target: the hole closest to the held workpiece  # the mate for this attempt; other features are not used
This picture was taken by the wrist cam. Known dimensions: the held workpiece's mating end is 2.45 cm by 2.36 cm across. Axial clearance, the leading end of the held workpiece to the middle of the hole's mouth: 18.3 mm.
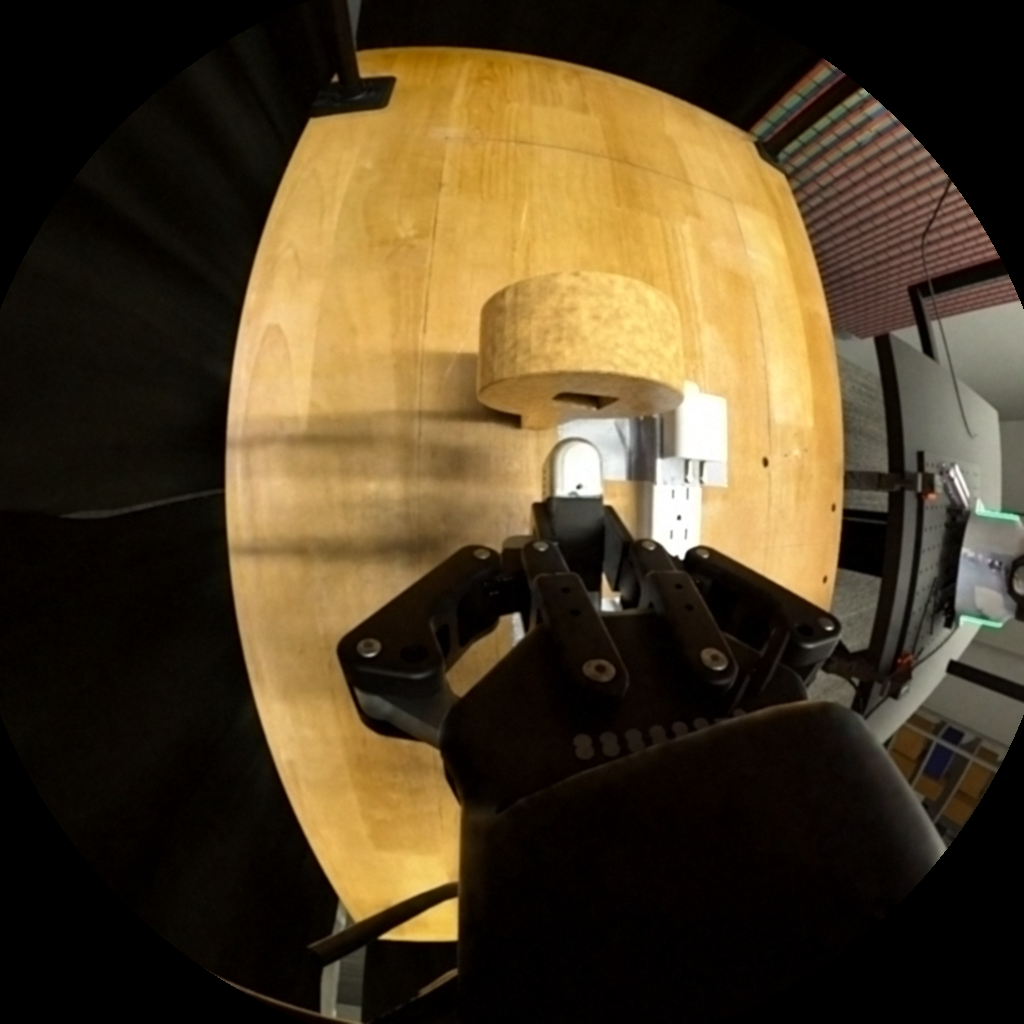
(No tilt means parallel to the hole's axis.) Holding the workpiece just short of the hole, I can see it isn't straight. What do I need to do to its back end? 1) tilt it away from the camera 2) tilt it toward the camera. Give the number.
1
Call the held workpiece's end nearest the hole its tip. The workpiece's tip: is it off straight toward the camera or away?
Away, by 9°.
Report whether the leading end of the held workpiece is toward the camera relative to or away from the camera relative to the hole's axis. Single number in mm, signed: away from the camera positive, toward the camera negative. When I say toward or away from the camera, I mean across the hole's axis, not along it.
0.1
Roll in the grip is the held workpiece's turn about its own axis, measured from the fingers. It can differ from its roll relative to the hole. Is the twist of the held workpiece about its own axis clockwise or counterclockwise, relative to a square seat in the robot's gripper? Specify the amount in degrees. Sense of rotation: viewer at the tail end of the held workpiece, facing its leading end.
0°
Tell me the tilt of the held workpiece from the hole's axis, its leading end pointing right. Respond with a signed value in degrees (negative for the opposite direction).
-1
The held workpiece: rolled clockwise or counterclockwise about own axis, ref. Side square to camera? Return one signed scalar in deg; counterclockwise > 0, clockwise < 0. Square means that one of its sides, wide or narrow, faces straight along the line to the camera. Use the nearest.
-12
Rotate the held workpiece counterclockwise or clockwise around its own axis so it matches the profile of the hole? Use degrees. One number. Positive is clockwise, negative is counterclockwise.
7
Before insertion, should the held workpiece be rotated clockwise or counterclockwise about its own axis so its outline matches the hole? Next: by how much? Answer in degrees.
Clockwise, 7°
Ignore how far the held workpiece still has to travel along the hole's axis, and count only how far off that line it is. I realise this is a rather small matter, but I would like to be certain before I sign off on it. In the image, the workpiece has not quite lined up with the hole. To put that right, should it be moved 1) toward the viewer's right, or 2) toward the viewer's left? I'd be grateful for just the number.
1
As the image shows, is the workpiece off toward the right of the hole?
No
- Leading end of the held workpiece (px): x=571, y=442
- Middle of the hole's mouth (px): x=581, y=401
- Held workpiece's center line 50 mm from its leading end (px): x=571, y=557
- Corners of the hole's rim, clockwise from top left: x=542, y=405, x=560, y=391, x=623, y=398, x=598, y=410
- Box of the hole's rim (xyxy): [542, 391, 623, 410]
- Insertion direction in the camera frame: [0.02, -1.00, -0.07]
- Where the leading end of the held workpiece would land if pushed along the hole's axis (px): x=571, y=401
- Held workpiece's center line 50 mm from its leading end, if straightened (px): x=568, y=555
